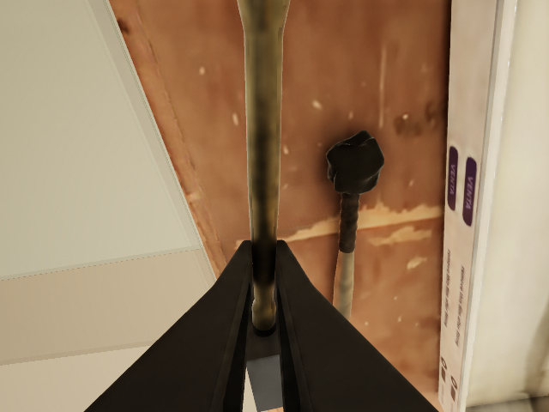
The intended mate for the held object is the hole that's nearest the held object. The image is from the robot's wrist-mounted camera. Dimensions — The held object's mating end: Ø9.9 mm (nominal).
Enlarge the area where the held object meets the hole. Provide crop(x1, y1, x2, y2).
crop(210, 260, 310, 360)
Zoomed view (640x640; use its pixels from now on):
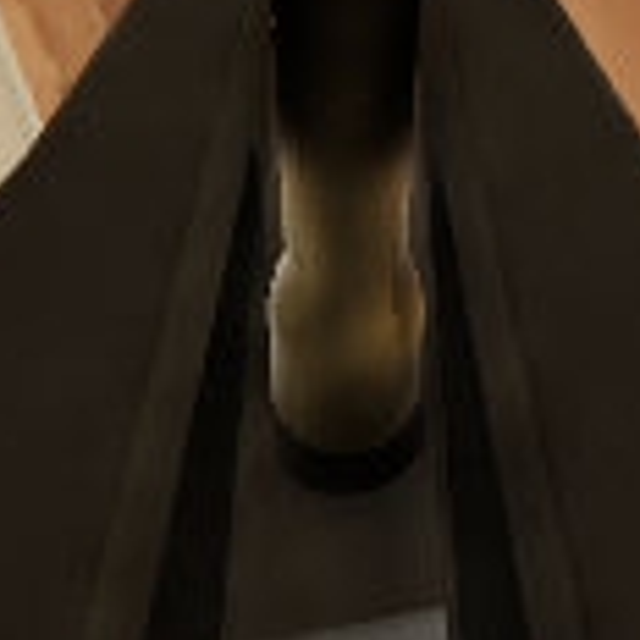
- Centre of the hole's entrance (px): (349, 423)
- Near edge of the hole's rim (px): (361, 494)
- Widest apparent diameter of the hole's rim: 163 px
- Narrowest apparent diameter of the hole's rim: 136 px
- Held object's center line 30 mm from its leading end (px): (345, 73)
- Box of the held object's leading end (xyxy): [272, 330, 419, 459]
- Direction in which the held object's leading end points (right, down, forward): [-0.02, 0.84, 0.54]
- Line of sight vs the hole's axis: 38°
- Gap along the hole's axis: 2.7 mm
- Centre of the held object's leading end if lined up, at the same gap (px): (345, 397)
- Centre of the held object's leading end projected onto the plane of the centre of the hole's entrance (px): (350, 419)
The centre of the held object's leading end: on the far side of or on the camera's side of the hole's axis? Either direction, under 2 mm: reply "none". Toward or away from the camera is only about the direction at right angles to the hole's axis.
none
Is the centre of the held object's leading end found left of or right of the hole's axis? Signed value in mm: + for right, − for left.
0.1
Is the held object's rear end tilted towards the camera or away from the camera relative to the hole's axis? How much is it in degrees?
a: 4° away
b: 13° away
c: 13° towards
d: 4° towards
d
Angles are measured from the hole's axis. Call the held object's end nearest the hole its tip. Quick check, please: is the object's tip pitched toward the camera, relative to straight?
No
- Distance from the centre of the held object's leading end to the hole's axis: 0.4 mm
